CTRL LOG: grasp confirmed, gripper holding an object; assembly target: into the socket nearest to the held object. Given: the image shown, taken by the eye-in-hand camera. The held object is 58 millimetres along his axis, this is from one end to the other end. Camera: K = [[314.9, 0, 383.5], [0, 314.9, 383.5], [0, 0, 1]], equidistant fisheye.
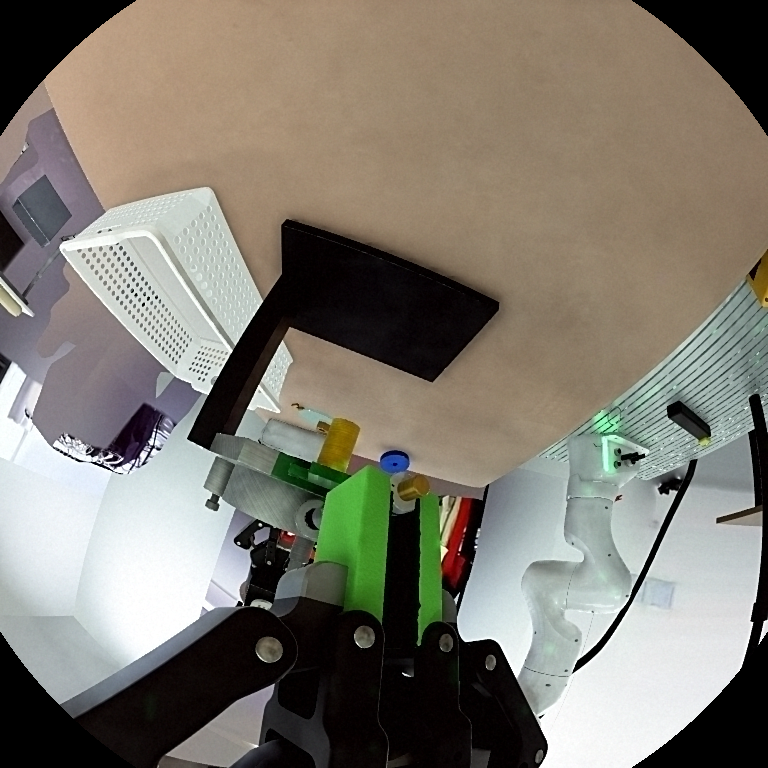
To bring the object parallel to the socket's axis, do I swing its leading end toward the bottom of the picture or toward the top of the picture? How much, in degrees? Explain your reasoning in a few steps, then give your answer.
Leading end at (322, 518)
50 mm back along its center line: (403, 492)
If it were straight, that would be at (333, 519)
The difference has a component of 30.1 px toward the top of the picture
At about 3.66 px/mm, that's 30.1 / 3.66 = 8.2 mm
Its rear end leans asin(8.2 / 50) = 9° that way, so its leading end points toward the bottom of the picture
Answer: up, 9°
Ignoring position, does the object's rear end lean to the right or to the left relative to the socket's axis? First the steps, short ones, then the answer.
Leading end at (322, 518)
50 mm back along its center line: (403, 492)
If it were straight, that would be at (333, 519)
The difference has a component of 73.3 px to the right
At about 3.68 px/mm, that's 73.3 / 3.68 = 19.9 mm
Its rear end leans asin(19.9 / 50) = 23° that way, so its leading end points to the left
Answer: right
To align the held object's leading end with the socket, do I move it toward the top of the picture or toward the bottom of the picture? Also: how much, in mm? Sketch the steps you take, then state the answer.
Leading end at (322, 518), socket at (315, 519)
Gap along the axis ≈ 26.9 mm
Pushed straight in, it lands at (319, 518)
Its miss has a component of 1.0 px toward the top of the picture
Scale that way ≈ 2.0 px/mm
Offset = 1.0 / 2.0 = 0.5 mm
Answer: down, 0.5 mm
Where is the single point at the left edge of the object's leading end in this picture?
(311, 517)
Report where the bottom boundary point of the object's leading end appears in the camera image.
(323, 530)
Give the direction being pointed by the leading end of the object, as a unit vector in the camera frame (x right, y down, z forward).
[-0.60, 0.47, 0.64]
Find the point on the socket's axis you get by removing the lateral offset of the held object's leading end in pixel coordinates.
(317, 519)
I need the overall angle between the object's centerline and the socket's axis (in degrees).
26°
